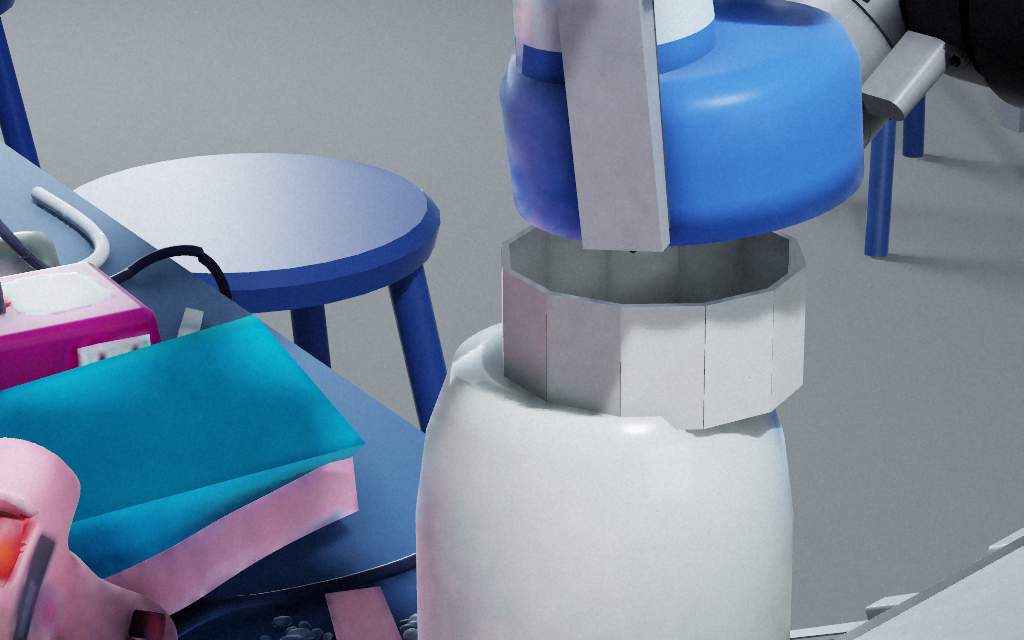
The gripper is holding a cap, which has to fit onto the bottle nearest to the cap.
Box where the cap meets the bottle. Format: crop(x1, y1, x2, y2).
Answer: crop(434, 0, 1024, 590)
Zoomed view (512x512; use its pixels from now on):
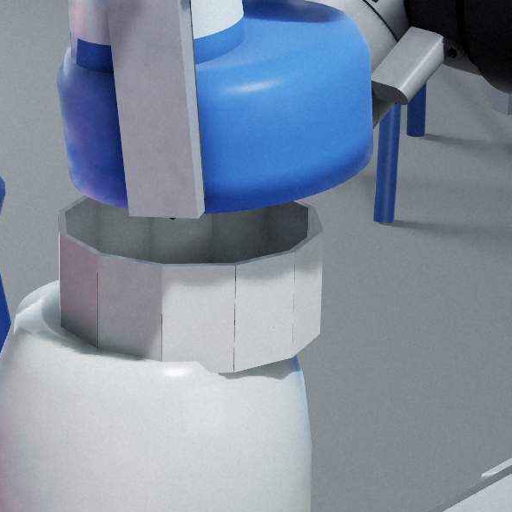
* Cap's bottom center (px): (220, 159)
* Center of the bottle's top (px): (188, 220)
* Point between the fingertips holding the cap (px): (221, 148)
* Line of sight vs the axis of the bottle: 71°
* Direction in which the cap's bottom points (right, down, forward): [0.11, 0.92, 0.37]
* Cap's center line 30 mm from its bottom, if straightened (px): (222, 10)
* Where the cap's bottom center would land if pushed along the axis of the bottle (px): (219, 228)
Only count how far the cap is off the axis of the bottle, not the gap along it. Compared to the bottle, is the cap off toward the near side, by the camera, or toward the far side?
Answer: Toward the near side, 5 mm.
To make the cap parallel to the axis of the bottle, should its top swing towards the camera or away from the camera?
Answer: Away
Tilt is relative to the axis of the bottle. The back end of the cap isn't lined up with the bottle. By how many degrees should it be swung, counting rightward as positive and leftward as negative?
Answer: +5°
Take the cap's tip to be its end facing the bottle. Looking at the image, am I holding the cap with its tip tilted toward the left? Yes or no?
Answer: No
